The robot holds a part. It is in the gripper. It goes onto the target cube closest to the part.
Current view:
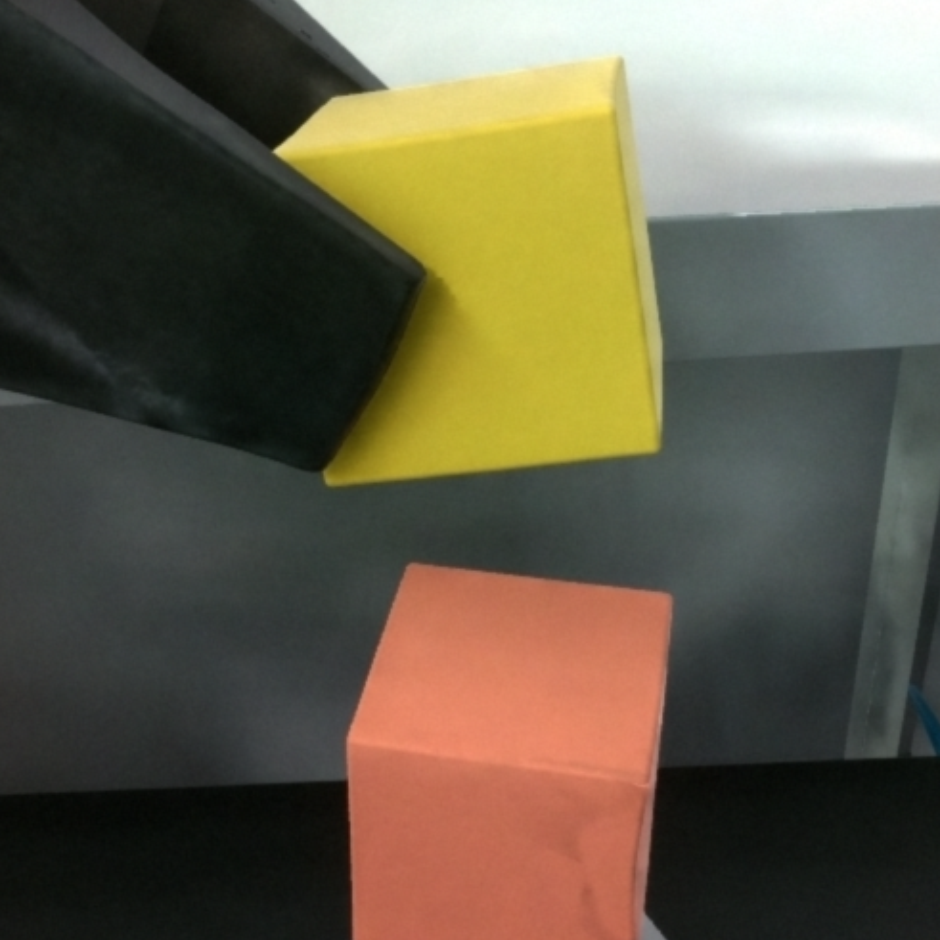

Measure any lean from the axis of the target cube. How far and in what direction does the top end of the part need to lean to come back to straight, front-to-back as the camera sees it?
12° toward the camera
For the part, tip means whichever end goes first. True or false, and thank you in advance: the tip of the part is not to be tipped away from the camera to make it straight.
False
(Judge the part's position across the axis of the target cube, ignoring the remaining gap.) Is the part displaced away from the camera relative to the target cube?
No
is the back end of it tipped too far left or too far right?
left
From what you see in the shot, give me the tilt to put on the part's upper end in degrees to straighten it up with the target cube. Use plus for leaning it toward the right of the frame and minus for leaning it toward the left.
10°
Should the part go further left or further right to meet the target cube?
right
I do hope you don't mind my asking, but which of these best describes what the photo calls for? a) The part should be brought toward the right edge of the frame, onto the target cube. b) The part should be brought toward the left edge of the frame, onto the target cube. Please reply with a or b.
a
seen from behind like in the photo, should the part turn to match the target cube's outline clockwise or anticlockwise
clockwise
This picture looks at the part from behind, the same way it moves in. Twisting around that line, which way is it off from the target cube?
Counterclockwise.
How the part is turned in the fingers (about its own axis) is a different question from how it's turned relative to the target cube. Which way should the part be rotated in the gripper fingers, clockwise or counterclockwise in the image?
Clockwise
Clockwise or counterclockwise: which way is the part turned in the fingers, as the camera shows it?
counterclockwise
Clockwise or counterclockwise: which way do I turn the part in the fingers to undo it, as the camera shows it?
clockwise
